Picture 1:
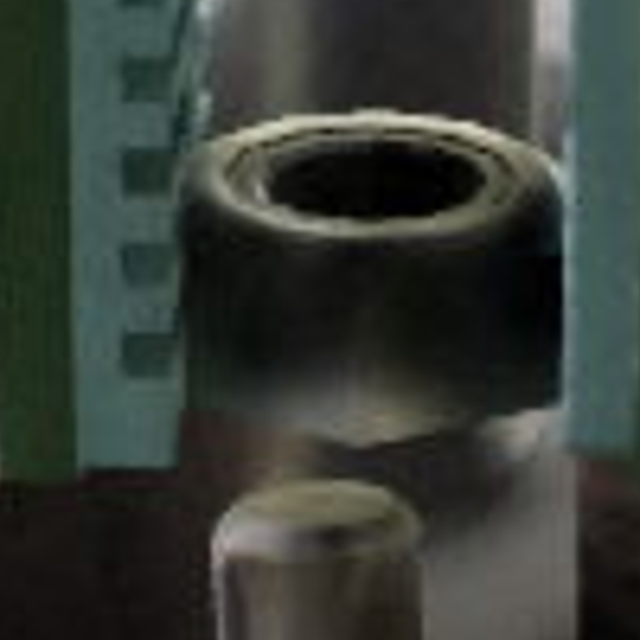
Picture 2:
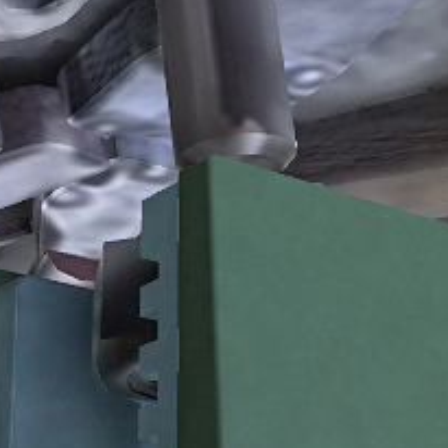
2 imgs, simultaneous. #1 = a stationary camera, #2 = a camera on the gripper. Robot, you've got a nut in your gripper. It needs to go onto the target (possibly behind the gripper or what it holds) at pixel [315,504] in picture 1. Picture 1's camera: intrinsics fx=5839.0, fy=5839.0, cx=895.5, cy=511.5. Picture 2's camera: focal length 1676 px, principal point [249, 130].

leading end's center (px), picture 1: [369, 357]
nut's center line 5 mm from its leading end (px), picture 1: [369, 250]
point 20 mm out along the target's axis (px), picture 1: [292, 60]
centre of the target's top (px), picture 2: [237, 172]
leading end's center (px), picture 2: [214, 271]
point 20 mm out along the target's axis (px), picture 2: [272, 438]
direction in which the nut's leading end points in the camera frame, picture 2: [0.00, -0.91, 0.42]
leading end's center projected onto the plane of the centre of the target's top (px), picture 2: [203, 183]
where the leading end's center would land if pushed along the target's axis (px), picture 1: [377, 509]

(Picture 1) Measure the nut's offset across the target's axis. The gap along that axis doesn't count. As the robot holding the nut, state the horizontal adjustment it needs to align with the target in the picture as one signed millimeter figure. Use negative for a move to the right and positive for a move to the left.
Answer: +3 mm

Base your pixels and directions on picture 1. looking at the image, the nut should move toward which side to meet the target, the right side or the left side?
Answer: the left side

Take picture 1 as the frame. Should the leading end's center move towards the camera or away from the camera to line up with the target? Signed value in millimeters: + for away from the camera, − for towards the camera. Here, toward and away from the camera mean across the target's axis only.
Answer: 1

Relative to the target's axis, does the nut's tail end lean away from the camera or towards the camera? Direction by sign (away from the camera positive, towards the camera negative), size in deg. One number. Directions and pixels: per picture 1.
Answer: -7

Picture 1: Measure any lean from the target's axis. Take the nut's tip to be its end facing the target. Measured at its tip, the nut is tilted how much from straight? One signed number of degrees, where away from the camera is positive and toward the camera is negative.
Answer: +7°

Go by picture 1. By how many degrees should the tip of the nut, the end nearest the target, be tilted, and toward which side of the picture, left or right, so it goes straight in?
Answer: 3° to the right

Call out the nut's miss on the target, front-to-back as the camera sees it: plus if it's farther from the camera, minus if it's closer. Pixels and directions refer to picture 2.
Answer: +1 mm

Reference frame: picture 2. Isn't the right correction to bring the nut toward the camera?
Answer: Yes
